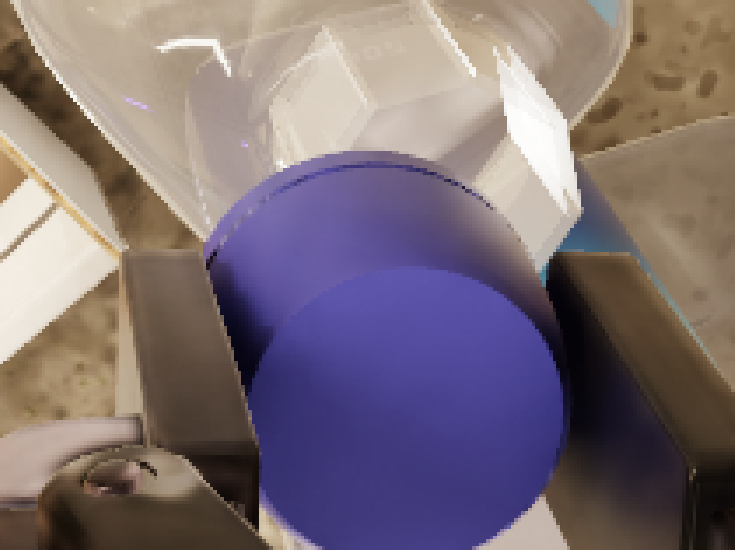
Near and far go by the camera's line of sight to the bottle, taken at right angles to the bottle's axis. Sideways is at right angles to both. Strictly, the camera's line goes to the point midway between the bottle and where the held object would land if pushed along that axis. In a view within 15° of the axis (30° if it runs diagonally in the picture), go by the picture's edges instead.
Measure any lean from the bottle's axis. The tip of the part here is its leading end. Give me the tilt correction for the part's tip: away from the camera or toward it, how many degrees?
Toward the camera, 10.1°
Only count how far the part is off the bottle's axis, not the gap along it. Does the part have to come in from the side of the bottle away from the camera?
Yes
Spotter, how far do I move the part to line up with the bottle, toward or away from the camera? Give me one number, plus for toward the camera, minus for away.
+3 mm
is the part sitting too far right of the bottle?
no
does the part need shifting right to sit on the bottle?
yes
